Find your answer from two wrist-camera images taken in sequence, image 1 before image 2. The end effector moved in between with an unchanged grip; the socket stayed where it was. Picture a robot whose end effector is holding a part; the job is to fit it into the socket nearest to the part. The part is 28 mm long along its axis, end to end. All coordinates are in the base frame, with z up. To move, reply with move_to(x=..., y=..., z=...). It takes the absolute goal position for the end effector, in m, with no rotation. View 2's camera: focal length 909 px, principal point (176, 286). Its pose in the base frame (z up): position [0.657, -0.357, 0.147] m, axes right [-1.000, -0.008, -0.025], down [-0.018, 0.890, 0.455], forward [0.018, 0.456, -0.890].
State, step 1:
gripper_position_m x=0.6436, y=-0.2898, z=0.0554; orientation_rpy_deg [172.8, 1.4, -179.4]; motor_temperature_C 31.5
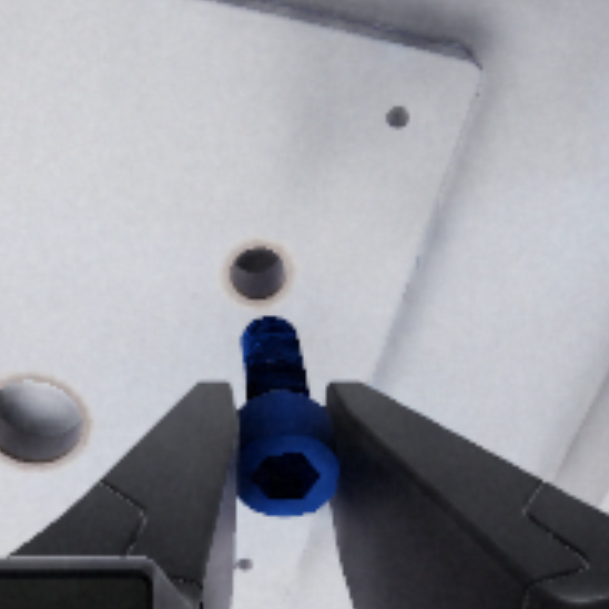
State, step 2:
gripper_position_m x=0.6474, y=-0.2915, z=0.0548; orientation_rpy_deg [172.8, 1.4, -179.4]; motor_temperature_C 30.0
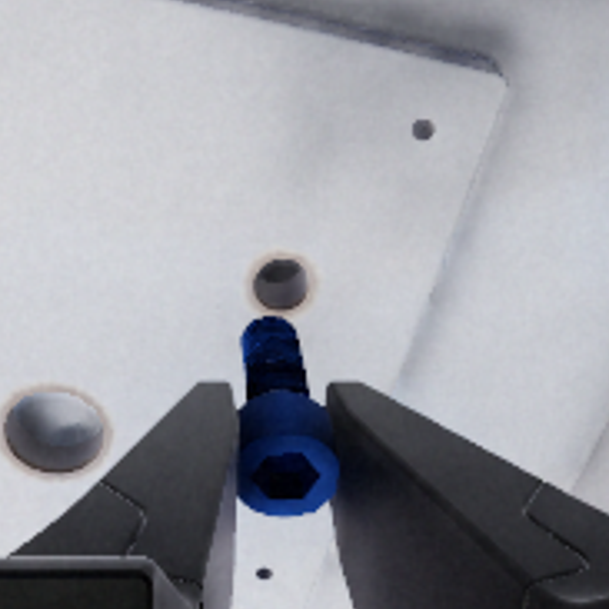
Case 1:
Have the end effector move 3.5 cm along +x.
move_to(x=0.6824, y=-0.2915, z=0.0548)

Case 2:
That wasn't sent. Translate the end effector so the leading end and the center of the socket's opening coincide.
move_to(x=0.6437, y=-0.2881, z=0.0321)

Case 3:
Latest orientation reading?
[172.8, 1.4, -179.4]

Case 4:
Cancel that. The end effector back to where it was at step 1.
move_to(x=0.6436, y=-0.2898, z=0.0554)
